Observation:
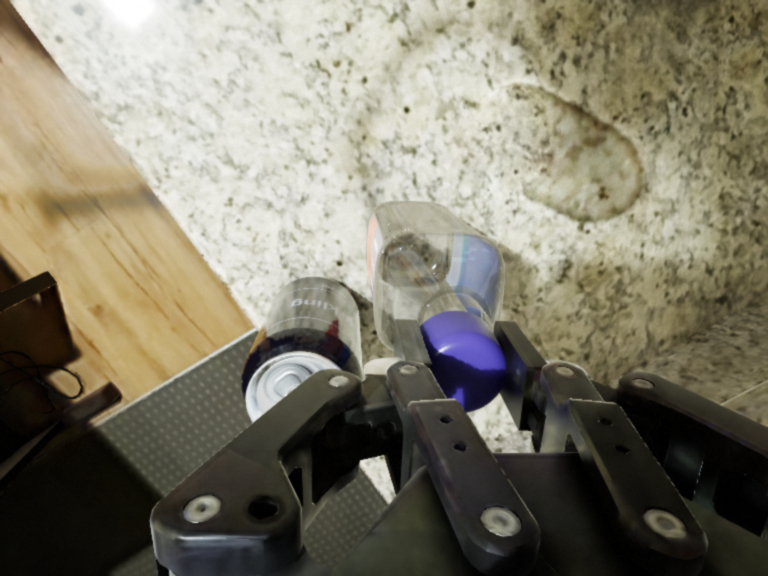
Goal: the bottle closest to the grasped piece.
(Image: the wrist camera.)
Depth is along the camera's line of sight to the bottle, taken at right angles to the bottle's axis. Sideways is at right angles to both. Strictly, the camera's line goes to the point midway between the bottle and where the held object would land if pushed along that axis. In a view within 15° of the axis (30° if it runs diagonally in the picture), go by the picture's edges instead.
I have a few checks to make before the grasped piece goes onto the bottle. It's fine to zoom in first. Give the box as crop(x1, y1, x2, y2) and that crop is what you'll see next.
crop(390, 260, 560, 430)
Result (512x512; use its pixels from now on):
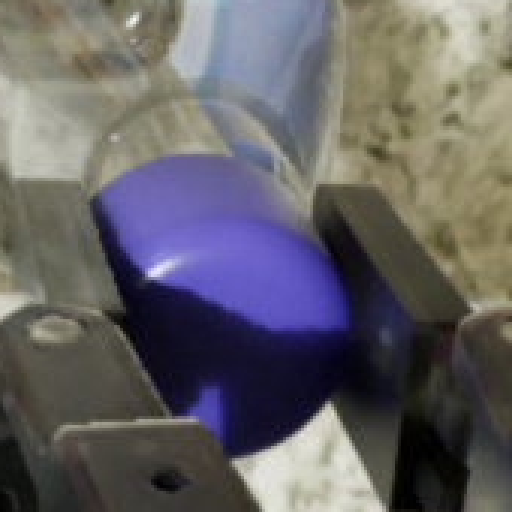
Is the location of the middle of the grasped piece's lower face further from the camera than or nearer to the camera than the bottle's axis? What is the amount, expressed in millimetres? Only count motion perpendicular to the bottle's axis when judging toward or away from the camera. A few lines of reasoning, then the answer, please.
Leading end at [186, 269], bottle at [216, 230]
Gap along the axis ≈ 11.6 mm
Pushed straight on, it lands at [167, 230]
Its miss has a component of 22.2 px nearer to the camera
Scale that way ≈ 7.07 px/mm
Offset = 22.2 / 7.07 = 3.1 mm
=> Nearer, 3.1 mm
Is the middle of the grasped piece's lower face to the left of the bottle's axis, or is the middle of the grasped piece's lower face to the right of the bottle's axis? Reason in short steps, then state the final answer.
Leading end at [186, 269], bottle at [216, 230]
Gap along the axis ≈ 11.6 mm
Pushed straight on, it lands at [167, 230]
Its miss has a component of 43.5 px to the left
Scale that way ≈ 7.83 px/mm
Offset = 43.5 / 7.83 = 5.6 mm
=> Left
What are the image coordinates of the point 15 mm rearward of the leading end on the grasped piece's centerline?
[213, 334]
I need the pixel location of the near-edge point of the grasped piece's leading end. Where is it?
[131, 166]
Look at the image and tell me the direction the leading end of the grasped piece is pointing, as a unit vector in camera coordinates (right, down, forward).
[-0.07, -0.36, 0.93]
